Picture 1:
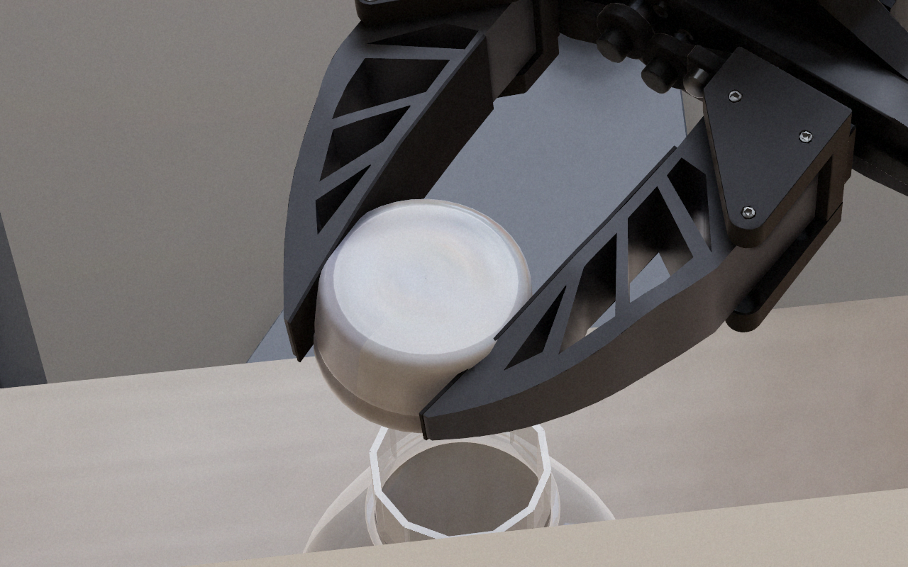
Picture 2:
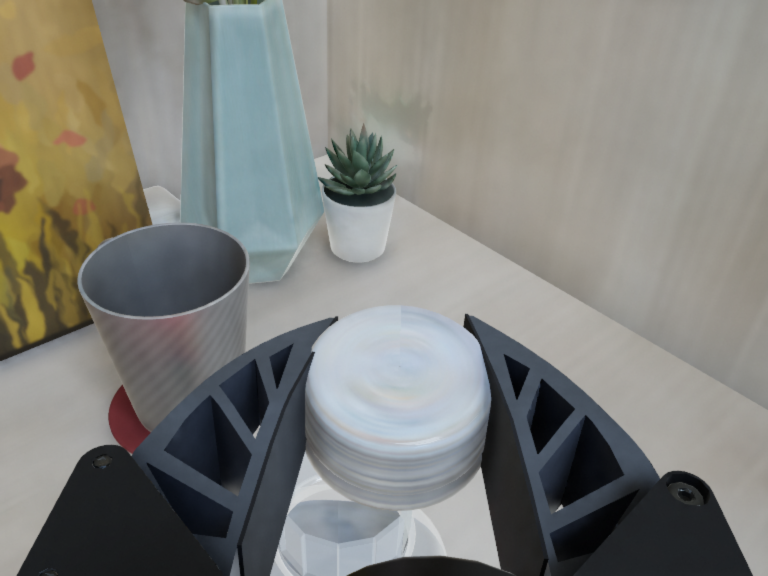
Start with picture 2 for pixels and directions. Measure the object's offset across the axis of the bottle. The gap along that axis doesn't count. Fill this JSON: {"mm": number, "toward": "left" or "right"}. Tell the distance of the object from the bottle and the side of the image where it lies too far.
{"mm": 11.5, "toward": "right"}

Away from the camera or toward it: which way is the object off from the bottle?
toward

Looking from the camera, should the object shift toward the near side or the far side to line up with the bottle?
Far side

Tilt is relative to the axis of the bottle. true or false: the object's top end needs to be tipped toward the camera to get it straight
false

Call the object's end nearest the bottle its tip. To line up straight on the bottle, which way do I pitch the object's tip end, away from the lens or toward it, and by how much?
Toward the lens, 5°
